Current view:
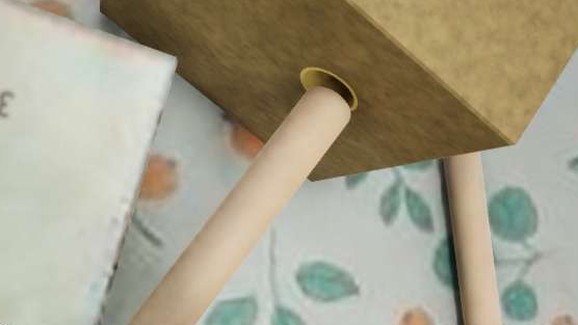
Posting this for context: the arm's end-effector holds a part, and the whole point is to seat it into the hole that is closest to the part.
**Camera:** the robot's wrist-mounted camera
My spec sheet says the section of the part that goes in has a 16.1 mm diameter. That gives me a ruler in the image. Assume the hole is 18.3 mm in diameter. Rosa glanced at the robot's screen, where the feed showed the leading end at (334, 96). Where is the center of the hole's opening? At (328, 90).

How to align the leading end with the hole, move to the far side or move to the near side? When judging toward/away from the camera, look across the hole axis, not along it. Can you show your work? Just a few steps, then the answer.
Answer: Leading end at (334, 96), hole at (328, 90)
Gap along the axis ≈ 1.8 mm
Pushed straight in, it lands at (337, 92)
Its miss has a component of 3.5 px to the near side
Scale that way ≈ 1.53 px/mm
Offset = 3.5 / 1.53 = 2.3 mm
Answer: far side
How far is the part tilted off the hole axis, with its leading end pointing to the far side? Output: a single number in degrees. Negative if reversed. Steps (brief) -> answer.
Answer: If it were straight, the part would be seen about 63° from end-on
It's seen about 66° from end-on
Its back end leans 66 - 63 = 3° to the far side, so its leading end points to the near side
Answer: -3
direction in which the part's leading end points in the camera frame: [0.61, -0.79, 0.09]
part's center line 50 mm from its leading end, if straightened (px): (243, 224)
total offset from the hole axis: 3.7 mm
